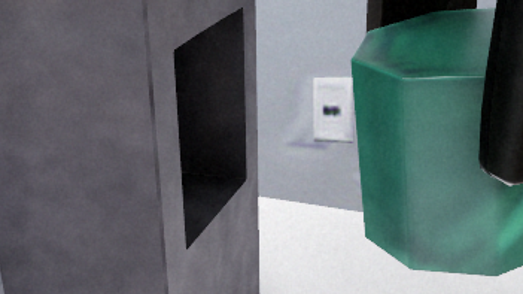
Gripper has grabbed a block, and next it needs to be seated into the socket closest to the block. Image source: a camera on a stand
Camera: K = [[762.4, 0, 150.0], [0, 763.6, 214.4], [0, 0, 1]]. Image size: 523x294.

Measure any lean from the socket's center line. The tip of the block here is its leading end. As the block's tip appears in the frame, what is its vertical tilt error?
Tip tilted down
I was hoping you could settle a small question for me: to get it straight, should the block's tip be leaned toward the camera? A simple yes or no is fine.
Yes
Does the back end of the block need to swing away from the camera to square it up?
Yes
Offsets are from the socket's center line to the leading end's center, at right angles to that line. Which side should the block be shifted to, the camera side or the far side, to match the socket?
The camera side, 3.2 mm.
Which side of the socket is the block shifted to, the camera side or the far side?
The far side, 3.2 mm.
